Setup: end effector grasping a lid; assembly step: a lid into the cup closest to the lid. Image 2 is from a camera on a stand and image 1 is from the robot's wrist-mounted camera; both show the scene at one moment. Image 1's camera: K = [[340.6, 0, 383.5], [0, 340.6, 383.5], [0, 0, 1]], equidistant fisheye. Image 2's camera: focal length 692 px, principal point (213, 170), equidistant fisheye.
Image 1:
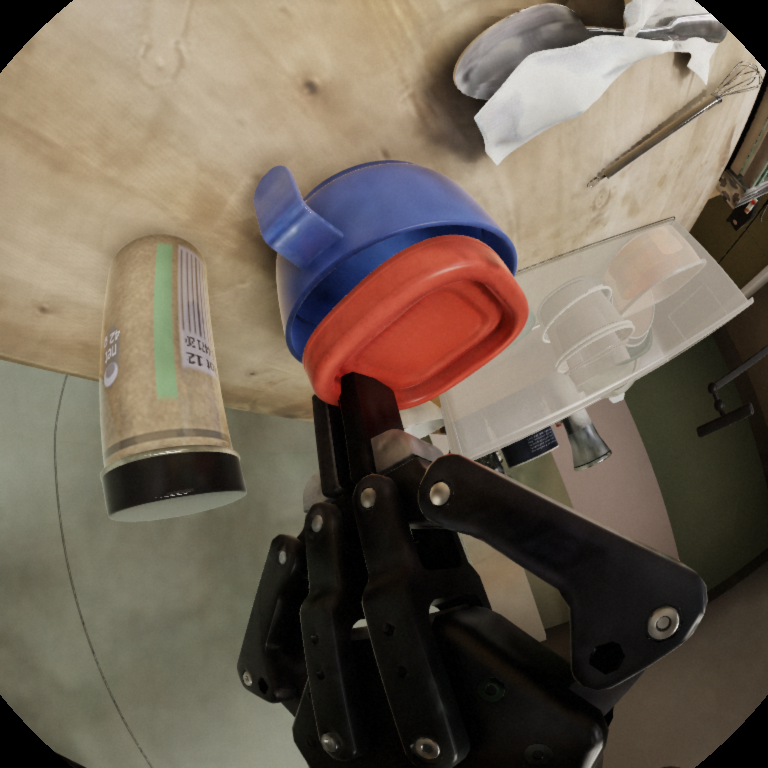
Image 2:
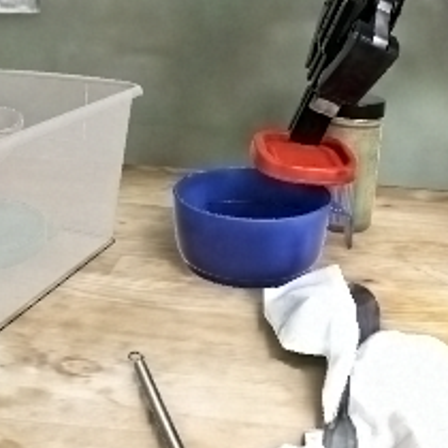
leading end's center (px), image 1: (418, 334)
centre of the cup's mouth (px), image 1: (409, 314)
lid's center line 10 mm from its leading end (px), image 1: (431, 359)
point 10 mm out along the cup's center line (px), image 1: (417, 333)
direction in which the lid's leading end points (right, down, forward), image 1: [-0.37, -0.83, 0.42]
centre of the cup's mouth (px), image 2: (252, 190)
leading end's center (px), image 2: (300, 161)
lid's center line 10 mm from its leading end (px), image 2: (302, 147)
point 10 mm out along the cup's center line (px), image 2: (253, 176)
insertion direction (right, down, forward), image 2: [-0.03, 0.95, 0.30]
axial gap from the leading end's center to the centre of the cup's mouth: 24.4 mm
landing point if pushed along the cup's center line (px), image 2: (297, 196)
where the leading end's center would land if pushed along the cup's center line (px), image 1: (391, 277)
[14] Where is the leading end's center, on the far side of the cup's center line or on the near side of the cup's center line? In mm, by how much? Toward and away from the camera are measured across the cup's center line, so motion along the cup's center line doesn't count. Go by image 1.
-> near side, 31.2 mm
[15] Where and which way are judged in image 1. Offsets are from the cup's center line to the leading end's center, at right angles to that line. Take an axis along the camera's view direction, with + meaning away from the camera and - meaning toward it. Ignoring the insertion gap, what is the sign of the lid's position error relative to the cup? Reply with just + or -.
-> -
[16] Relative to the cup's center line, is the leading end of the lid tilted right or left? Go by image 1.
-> left
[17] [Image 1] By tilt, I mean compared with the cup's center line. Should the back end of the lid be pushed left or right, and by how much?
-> Left, 4°
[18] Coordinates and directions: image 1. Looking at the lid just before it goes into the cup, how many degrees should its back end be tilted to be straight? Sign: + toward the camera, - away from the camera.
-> -6°
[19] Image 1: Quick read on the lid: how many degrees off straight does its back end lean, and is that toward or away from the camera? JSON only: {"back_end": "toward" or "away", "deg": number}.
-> {"back_end": "toward", "deg": 6}
